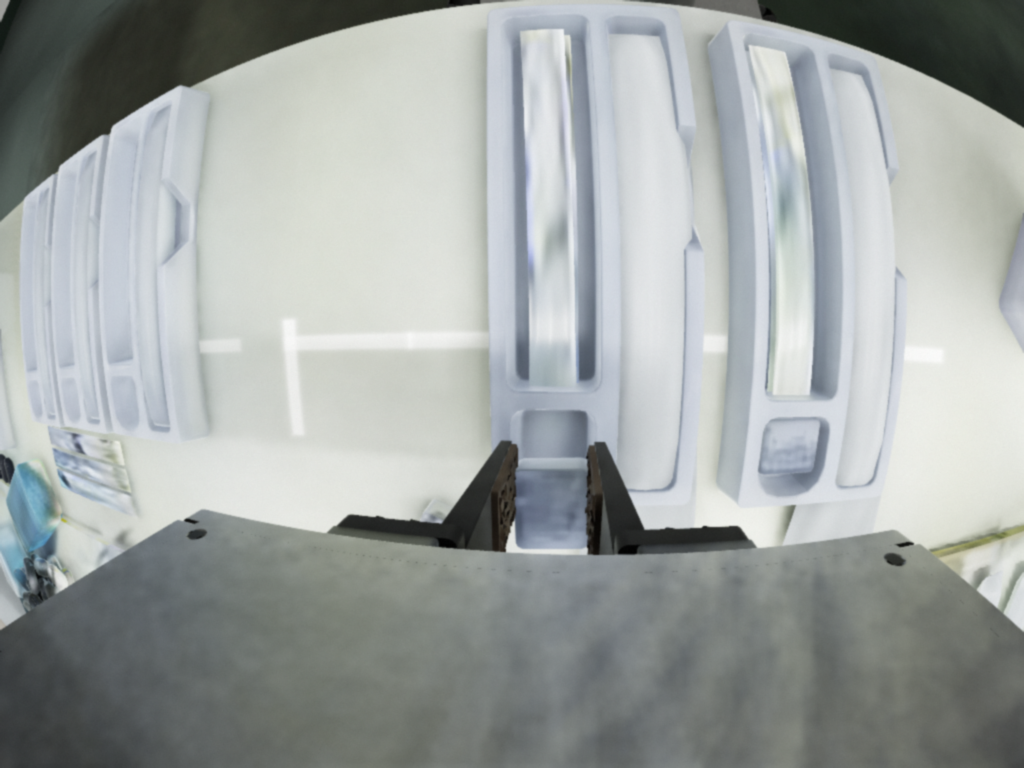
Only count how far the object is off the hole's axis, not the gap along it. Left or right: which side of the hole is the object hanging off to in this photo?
right
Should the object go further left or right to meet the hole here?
left
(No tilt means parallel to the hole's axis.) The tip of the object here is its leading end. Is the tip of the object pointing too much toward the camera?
No
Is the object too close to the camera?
No.
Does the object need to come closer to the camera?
Yes.
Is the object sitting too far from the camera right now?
Yes
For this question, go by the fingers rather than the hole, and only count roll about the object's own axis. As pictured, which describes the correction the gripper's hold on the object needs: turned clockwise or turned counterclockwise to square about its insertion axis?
It needs to be turned clockwise.
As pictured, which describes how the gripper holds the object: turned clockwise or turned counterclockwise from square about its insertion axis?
It's held turned counterclockwise from square.
